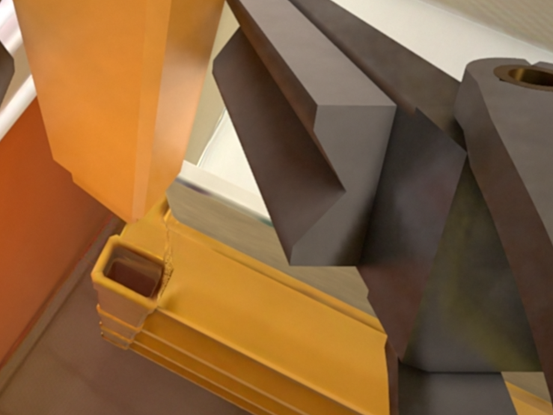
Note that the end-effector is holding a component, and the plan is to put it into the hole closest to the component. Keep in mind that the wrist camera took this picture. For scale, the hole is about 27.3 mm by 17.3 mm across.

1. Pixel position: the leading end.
[116, 183]
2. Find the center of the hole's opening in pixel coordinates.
[132, 271]
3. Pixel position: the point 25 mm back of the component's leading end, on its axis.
[115, 153]
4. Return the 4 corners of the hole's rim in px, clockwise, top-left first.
[115, 244], [164, 268], [149, 300], [100, 274]
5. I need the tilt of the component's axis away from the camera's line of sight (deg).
20
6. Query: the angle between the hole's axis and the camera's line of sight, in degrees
9
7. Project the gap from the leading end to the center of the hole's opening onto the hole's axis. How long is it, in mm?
Hard to tell when looking along the axis: about 92 to 124 mm. A side view would help.
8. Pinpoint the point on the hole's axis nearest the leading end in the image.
[148, 212]
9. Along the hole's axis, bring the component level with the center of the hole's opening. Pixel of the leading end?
[112, 252]
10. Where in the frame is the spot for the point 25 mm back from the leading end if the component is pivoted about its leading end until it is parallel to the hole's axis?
[117, 157]
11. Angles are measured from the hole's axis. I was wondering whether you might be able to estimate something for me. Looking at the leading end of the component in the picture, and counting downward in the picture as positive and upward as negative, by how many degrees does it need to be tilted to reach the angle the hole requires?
-3°
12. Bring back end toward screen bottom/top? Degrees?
Toward screen bottom, 3°
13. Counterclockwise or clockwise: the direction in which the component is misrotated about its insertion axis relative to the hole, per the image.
clockwise
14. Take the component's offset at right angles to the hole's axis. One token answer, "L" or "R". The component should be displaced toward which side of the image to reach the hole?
R
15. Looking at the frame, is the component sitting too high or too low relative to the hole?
Too high
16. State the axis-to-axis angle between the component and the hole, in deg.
3
